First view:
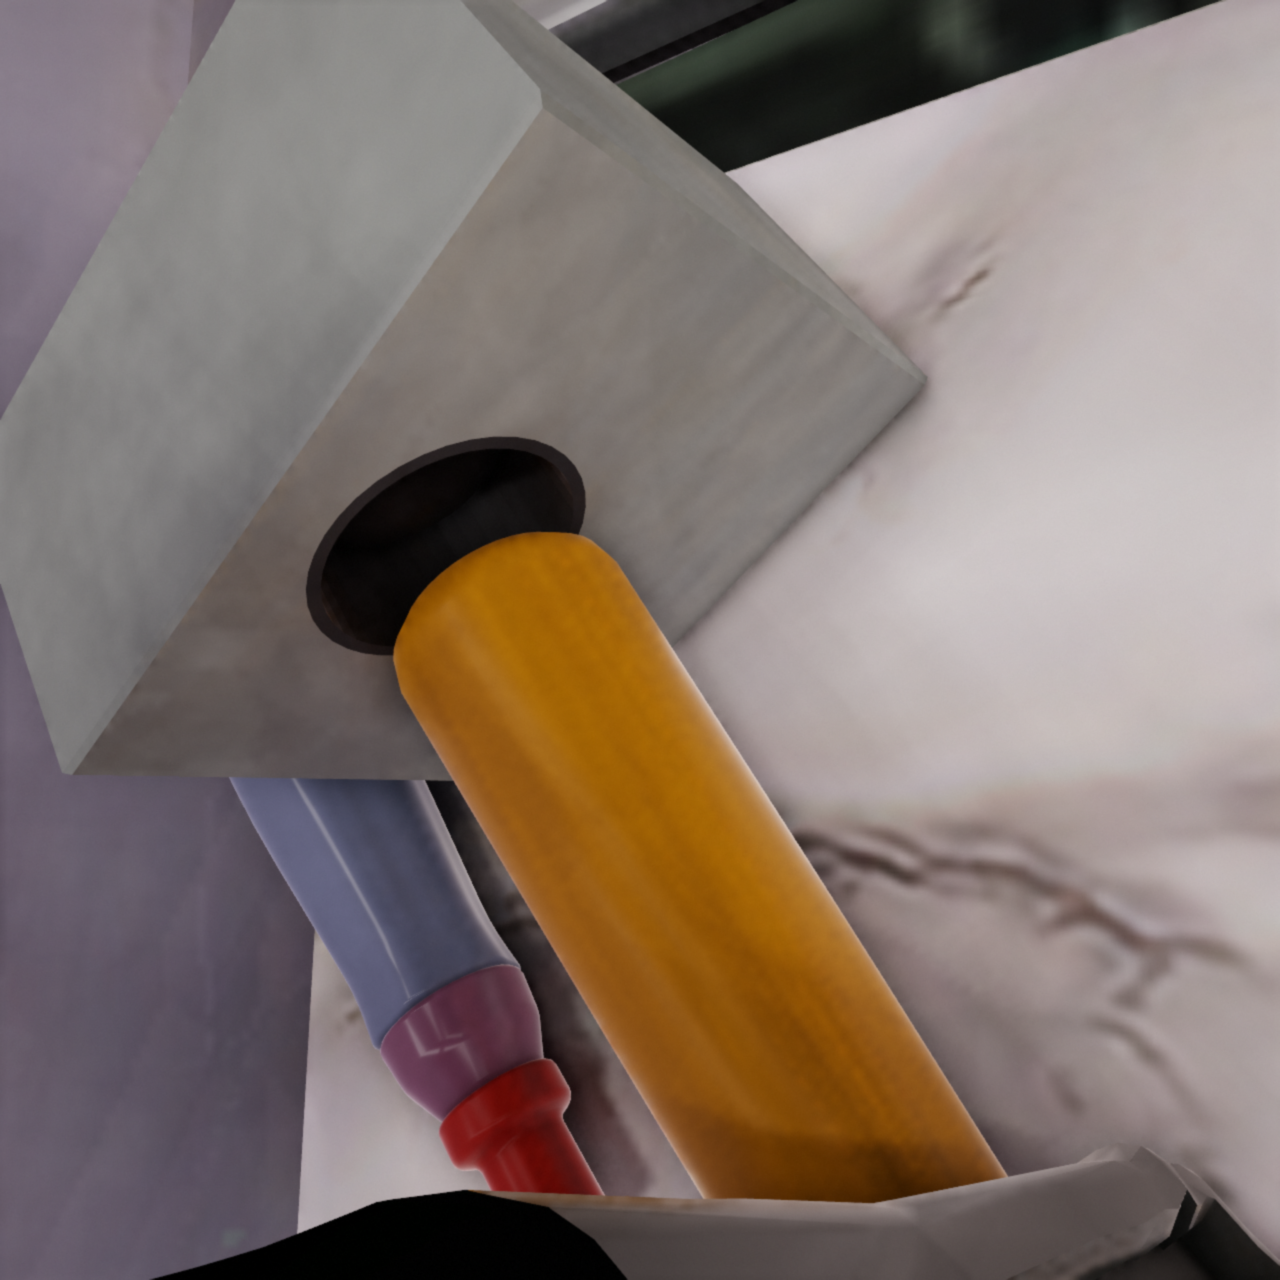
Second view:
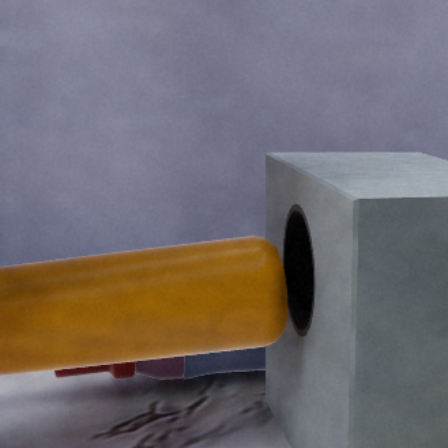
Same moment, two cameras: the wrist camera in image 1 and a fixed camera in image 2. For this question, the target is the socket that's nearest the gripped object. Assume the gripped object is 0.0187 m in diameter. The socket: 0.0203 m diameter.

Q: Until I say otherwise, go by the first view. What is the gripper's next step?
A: Swing the gripped object's tail end 4° to the near side, pivoting on its leading end. Move the gripped object 0.8 mm left and 3.4 mm to the near side. Then guide it straight in.
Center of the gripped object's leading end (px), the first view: (490, 595)
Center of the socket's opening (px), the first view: (453, 554)
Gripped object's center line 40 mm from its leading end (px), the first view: (786, 1073)
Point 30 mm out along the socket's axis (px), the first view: (653, 889)
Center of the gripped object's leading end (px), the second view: (281, 288)
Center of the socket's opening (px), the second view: (297, 270)
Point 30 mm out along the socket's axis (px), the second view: (106, 281)
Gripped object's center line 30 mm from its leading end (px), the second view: (89, 310)
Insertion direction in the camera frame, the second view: [0.92, -0.04, 0.40]
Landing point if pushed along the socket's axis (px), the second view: (296, 287)
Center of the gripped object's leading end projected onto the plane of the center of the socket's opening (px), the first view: (476, 571)
